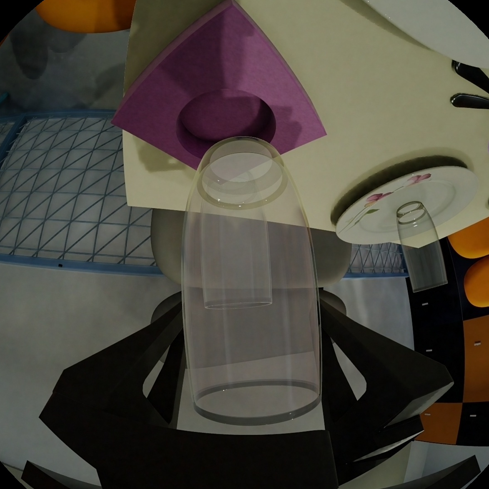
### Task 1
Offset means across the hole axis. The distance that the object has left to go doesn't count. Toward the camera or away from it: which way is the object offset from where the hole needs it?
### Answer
Away
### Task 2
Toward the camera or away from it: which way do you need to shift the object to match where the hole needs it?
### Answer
Toward
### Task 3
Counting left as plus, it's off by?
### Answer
-8 mm
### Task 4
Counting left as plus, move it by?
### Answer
8 mm
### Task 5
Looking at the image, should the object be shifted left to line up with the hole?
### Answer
Yes
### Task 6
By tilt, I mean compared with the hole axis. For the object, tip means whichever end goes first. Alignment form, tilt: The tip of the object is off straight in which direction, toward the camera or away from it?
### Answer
The tip is off straight by 2° away from the camera.
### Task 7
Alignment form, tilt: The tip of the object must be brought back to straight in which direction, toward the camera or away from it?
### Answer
The tip must be brought back 2° toward the camera.
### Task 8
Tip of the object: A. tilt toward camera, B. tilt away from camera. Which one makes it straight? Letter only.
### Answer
A
